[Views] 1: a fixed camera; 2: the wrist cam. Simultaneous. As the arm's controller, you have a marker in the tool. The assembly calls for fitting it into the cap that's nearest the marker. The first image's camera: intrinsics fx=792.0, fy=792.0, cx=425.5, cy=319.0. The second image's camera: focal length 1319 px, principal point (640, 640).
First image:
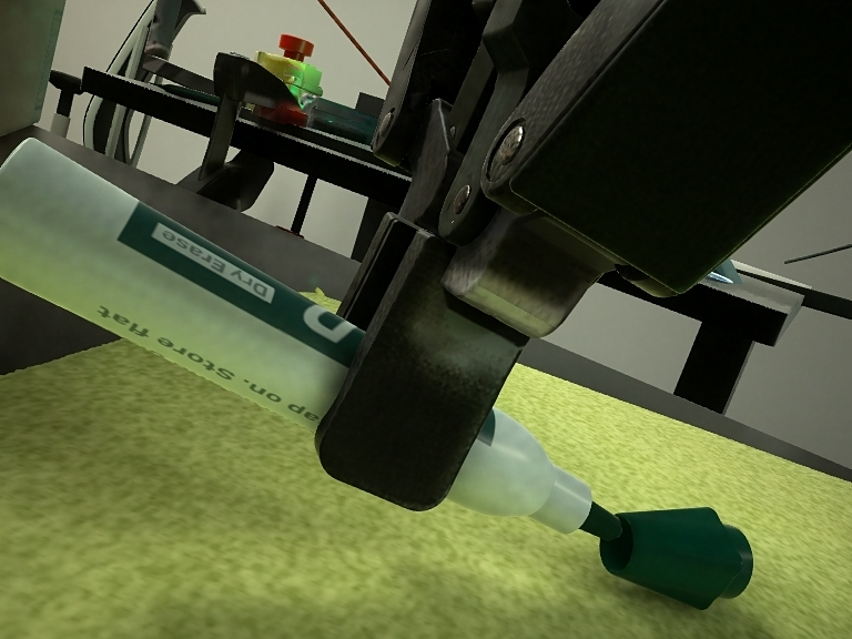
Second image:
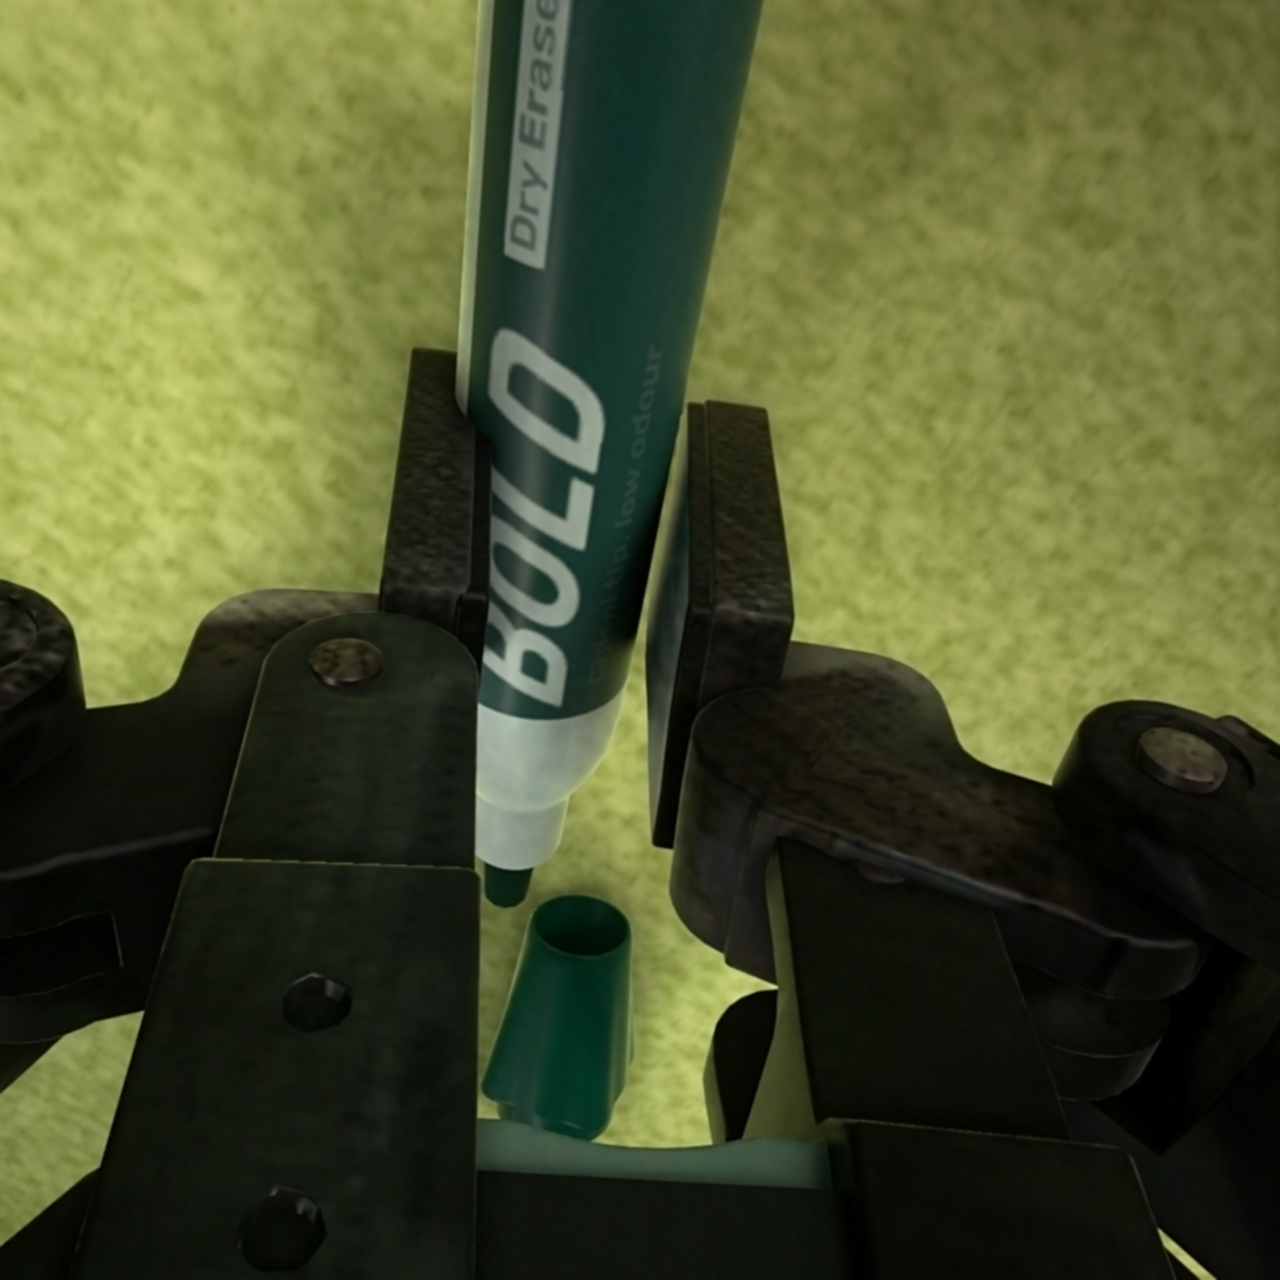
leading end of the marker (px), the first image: (618, 532)
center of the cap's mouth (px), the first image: (616, 543)
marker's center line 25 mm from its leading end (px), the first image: (517, 478)
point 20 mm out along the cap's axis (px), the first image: (529, 529)
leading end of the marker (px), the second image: (504, 901)
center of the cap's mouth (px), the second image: (581, 925)
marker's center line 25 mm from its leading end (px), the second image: (524, 745)
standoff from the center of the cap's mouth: 8 mm
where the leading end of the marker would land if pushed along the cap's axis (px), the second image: (497, 958)
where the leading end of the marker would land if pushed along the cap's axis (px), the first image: (654, 538)
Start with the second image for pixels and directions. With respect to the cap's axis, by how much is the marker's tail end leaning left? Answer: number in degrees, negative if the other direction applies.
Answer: -1
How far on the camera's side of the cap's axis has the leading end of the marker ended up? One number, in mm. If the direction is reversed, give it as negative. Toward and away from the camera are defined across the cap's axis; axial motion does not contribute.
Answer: +8
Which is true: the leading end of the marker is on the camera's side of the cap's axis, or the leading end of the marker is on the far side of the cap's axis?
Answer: camera's side
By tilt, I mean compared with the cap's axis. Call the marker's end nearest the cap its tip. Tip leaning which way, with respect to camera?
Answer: Away from the camera.
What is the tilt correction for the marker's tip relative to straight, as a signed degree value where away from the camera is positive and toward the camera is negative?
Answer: -16°
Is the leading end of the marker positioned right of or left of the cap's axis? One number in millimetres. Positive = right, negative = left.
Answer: -9
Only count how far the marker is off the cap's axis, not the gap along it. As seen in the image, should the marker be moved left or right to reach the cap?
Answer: Right
